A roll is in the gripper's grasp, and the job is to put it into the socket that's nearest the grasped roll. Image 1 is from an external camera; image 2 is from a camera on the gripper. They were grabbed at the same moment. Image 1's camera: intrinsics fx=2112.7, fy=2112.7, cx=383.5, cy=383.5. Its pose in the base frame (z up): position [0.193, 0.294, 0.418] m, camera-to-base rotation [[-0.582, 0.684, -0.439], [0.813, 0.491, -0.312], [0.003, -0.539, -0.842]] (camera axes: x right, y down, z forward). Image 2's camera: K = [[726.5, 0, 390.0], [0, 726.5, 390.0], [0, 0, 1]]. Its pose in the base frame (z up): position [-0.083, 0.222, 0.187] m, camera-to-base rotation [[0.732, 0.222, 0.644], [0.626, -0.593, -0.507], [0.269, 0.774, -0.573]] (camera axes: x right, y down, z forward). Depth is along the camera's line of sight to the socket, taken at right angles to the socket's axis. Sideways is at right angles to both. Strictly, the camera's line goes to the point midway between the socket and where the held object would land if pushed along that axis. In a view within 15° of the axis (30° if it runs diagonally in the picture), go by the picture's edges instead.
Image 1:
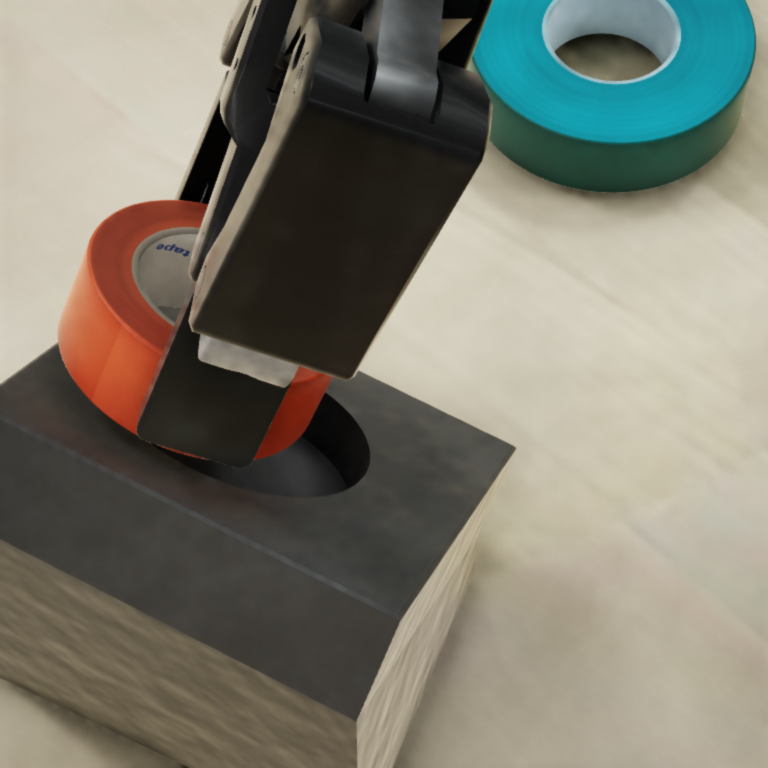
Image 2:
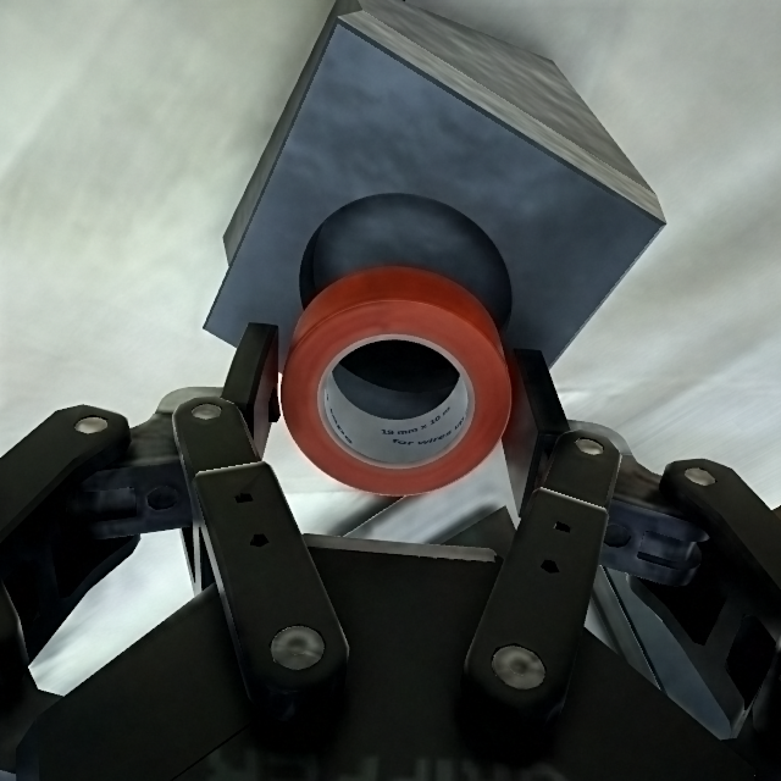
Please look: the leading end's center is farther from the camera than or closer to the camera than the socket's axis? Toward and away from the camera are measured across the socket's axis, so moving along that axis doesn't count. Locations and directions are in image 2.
Farther
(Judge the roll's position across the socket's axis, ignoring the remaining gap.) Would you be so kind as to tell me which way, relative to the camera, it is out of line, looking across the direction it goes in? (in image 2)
Away from the camera
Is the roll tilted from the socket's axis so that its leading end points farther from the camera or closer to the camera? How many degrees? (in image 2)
Farther, 5.1°
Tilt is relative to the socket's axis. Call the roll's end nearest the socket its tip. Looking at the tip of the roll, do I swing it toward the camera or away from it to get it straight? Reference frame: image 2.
Toward
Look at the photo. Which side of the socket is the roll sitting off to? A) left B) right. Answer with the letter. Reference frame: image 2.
B
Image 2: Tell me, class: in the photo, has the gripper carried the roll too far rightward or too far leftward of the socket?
It has carried it too far rightward.
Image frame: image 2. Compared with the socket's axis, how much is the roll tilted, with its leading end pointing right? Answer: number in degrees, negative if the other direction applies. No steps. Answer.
-10.1
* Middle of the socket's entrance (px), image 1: (243, 416)
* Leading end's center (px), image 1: (189, 364)
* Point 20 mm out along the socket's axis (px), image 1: (275, 330)
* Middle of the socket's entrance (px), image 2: (402, 299)
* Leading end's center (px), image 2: (395, 363)
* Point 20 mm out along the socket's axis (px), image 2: (385, 333)
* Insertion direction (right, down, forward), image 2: [0.21, -0.50, 0.84]
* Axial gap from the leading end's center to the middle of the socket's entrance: 8.5 mm
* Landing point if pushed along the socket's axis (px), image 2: (402, 348)
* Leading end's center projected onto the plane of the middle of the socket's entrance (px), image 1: (175, 401)
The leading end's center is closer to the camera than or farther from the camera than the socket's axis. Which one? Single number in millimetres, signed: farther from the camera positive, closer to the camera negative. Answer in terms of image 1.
-3.7
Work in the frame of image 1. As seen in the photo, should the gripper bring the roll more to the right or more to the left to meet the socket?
It should bring it more to the right.
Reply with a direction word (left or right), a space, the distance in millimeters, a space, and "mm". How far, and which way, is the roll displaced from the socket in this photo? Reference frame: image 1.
left 13.3 mm
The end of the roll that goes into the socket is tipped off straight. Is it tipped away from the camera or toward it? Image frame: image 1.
away
